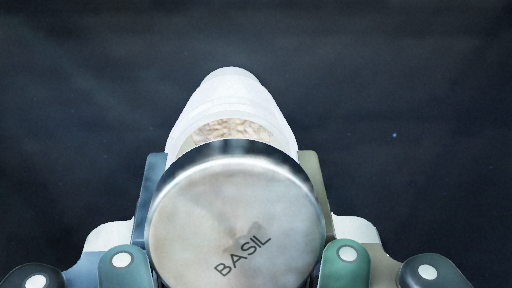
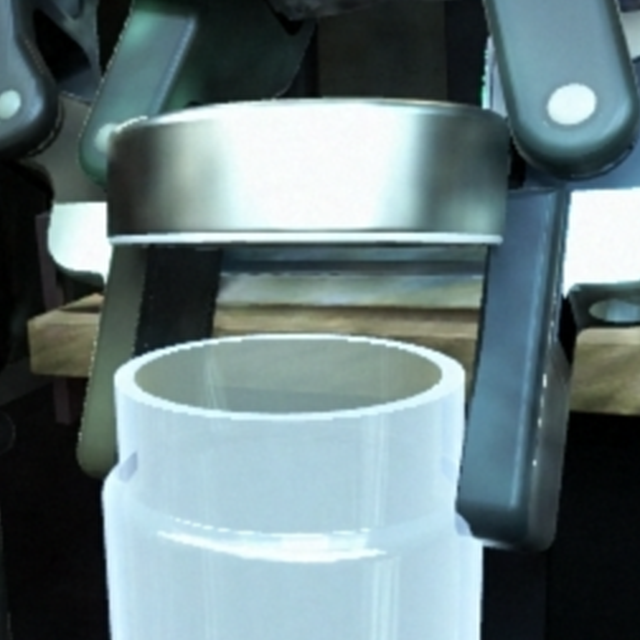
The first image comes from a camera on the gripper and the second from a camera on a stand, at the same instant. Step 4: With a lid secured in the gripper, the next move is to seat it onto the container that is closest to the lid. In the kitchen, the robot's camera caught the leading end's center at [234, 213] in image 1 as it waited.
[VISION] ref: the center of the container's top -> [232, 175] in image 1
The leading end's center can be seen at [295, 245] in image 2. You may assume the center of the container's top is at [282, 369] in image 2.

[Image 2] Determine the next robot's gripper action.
Tilt the lid's rear end 2.7° left and 8.6° toward the camera, pivoting on its leading end. Move the lid 0.0017 m left and 0.0061 m toward the camera. Then slide it straight on.
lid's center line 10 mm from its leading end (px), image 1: [235, 234]
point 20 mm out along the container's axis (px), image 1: [232, 199]
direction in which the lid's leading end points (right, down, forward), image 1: [-0.06, -0.38, 0.92]
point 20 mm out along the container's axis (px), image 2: [278, 193]
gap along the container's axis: 0.0134 m
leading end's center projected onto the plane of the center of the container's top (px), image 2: [297, 356]
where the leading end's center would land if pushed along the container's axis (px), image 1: [234, 196]

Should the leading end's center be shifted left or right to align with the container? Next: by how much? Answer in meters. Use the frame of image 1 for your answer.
left, 0.0005 m
